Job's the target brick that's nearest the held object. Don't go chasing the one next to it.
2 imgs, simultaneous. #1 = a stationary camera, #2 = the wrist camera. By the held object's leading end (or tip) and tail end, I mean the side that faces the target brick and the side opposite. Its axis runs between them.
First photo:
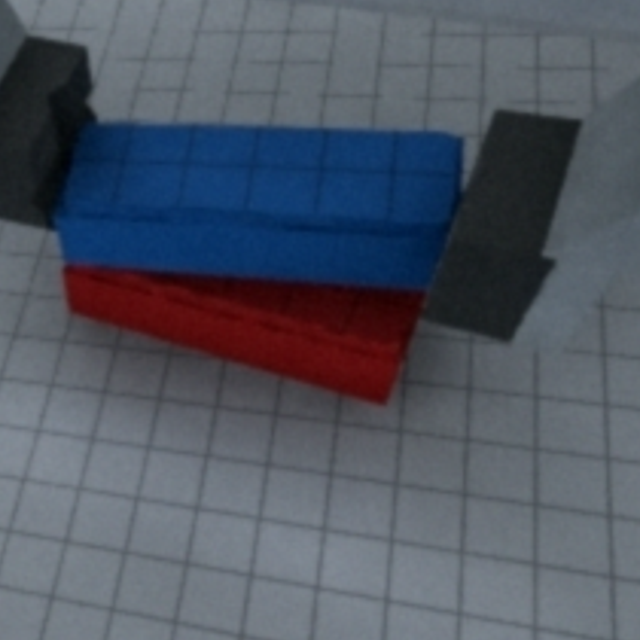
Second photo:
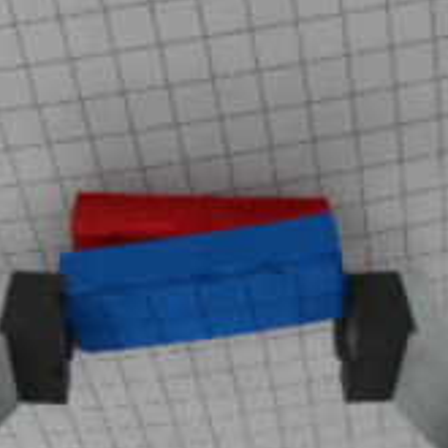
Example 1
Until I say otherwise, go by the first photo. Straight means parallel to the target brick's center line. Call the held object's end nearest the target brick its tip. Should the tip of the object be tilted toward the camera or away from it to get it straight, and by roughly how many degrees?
Toward the camera, 4.2°
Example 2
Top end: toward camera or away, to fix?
away
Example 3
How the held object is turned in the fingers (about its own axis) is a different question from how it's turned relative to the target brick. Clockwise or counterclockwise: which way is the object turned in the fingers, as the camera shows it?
counterclockwise
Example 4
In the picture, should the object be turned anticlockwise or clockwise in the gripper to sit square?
clockwise
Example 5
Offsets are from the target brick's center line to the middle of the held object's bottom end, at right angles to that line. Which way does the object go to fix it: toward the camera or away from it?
Toward the camera, 2.8 mm.
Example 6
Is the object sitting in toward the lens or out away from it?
out
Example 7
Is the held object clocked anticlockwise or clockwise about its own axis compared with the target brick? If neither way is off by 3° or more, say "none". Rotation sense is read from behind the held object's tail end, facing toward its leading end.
anticlockwise
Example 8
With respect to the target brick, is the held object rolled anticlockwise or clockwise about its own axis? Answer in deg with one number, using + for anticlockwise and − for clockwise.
12.9
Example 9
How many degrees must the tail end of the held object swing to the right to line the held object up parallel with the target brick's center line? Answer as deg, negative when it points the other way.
0.8
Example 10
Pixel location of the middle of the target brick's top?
(239, 263)
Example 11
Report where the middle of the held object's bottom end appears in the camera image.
(248, 228)
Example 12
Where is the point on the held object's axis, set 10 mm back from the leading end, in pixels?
(251, 175)
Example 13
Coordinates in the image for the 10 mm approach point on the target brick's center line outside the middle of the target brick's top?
(244, 210)
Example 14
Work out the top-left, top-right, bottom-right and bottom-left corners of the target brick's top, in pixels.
(106, 190), (430, 267), (398, 350), (66, 259)
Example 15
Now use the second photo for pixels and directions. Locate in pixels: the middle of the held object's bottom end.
(202, 267)
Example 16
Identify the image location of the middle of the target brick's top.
(201, 266)
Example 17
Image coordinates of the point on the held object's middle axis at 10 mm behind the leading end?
(203, 307)
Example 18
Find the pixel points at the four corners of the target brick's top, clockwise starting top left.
(73, 231), (331, 236), (322, 294), (76, 290)
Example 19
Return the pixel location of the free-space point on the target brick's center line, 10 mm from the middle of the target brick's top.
(202, 301)
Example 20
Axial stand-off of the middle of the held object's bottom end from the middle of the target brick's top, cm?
0.39 cm
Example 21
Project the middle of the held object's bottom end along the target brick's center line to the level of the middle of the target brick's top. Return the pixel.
(201, 254)
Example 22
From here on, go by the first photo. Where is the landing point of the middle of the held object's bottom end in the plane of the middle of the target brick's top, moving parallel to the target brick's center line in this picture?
(246, 247)
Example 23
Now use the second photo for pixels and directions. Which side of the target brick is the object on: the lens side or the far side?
the lens side
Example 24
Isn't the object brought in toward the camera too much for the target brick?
Yes
